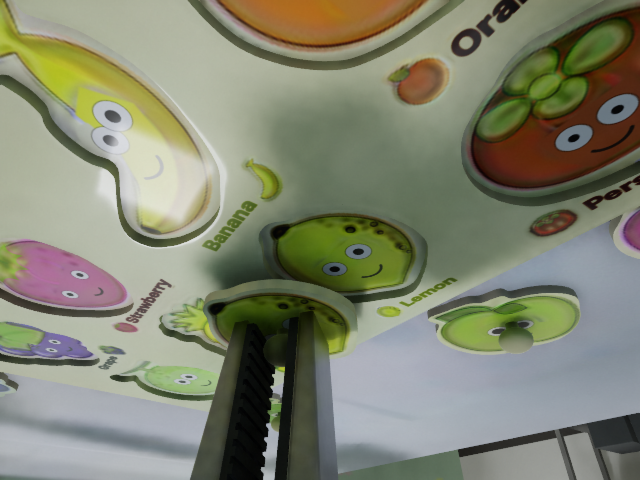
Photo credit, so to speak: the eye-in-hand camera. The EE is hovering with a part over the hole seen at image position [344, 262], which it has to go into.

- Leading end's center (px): (284, 322)
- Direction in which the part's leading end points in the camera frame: [0.00, -0.75, 0.66]
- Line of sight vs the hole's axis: 56°
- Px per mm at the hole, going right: 3.2
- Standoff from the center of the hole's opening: 9.9 mm
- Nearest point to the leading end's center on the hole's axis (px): (345, 289)
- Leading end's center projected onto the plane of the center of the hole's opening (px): (286, 297)
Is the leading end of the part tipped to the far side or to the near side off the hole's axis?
Far side
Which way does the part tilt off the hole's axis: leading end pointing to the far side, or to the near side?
Far side
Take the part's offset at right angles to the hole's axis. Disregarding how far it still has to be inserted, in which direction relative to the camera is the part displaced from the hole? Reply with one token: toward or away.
away
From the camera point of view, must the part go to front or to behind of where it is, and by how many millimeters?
To front, 23.1 mm
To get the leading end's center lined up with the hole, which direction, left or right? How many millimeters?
Right, 19.1 mm
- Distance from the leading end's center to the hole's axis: 30.0 mm
